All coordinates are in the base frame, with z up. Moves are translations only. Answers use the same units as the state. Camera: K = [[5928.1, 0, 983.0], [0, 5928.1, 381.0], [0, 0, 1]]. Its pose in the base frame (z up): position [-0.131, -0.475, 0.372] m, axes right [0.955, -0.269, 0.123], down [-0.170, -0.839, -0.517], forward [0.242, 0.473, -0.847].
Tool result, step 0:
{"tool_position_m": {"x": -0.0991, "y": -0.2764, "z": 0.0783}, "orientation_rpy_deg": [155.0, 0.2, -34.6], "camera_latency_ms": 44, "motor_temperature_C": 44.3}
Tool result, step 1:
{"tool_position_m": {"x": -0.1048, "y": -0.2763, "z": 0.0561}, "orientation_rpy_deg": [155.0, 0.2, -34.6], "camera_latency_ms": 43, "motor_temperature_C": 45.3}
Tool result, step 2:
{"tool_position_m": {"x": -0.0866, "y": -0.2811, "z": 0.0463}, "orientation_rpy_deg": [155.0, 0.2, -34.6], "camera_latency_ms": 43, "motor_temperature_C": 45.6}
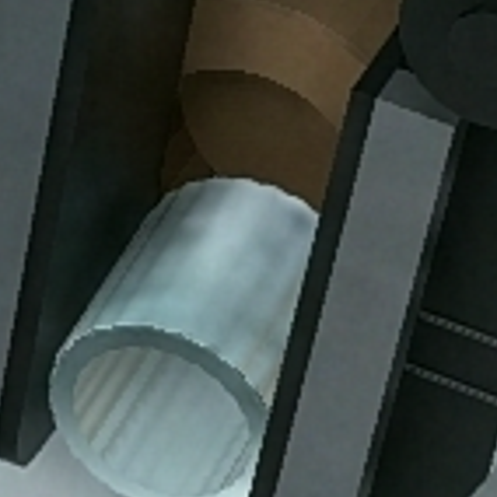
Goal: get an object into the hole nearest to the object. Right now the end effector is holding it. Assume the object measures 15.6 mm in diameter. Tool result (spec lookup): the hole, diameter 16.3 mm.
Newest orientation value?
[155.0, 0.2, -34.6]
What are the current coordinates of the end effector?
{"x": -0.0866, "y": -0.2811, "z": 0.0463}
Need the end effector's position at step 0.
{"x": -0.0991, "y": -0.2764, "z": 0.0783}
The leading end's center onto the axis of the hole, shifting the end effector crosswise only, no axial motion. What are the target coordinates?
{"x": -0.0877, "y": -0.2779, "z": 0.0507}
